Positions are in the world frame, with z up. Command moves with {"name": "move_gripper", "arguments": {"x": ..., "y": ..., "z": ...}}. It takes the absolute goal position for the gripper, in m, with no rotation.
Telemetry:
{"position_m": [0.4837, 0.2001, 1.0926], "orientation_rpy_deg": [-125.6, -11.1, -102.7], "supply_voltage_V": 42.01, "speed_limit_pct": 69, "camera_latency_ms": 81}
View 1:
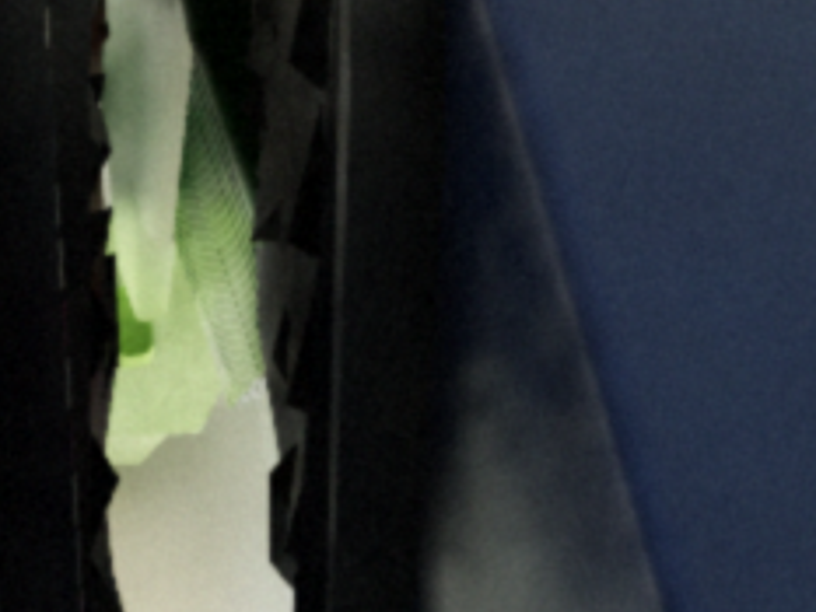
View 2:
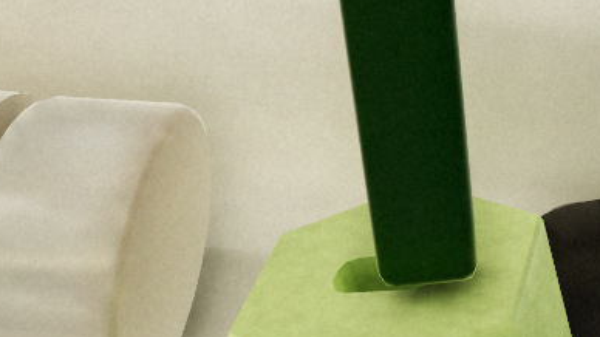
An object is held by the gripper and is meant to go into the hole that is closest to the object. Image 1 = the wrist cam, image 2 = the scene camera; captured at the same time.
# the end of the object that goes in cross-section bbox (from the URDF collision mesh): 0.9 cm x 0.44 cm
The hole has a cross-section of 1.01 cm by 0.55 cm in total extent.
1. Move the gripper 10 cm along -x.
{"name": "move_gripper", "arguments": {"x": 0.3837, "y": 0.2001, "z": 1.0926}}
